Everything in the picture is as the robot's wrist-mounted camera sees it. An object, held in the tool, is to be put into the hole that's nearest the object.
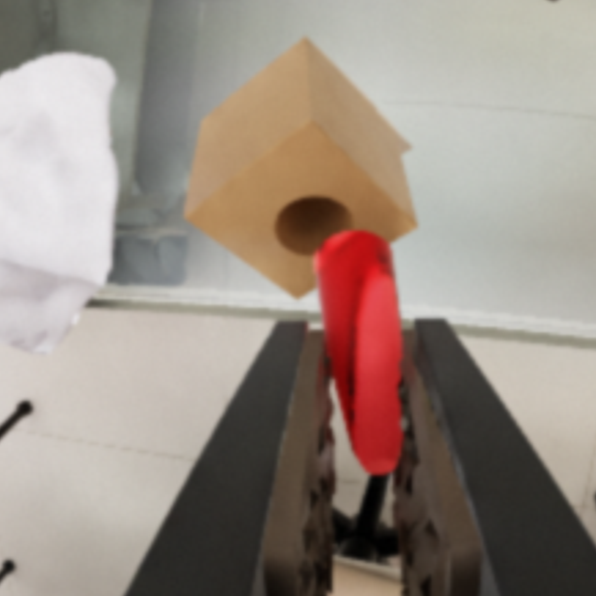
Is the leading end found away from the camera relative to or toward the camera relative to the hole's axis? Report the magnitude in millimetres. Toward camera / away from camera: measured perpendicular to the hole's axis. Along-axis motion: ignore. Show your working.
Leading end at (353, 260), hole at (314, 227)
Gap along the axis ≈ 10.8 mm
Pushed straight in, it lands at (347, 211)
Its miss has a component of 13.4 px toward the camera
Scale that way ≈ 4.95 px/mm
Offset = 13.4 / 4.95 = 2.7 mm
Answer: toward, 2.7 mm

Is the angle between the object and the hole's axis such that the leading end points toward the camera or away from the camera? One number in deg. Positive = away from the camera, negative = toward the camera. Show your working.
Leading end at (353, 260)
30 mm back along its center line: (378, 450)
If it were straight, that would be at (375, 452)
The difference has a component of 2.0 px toward the camera
At about 4.28 px/mm, that's 2.0 / 4.28 = 0.5 mm
Its back end leans asin(0.5 / 30) = 1° that way, so its leading end points away from the camera
Answer: +1
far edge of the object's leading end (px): (355, 288)
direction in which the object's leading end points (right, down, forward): [-0.09, -0.82, 0.57]
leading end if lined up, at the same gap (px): (317, 277)
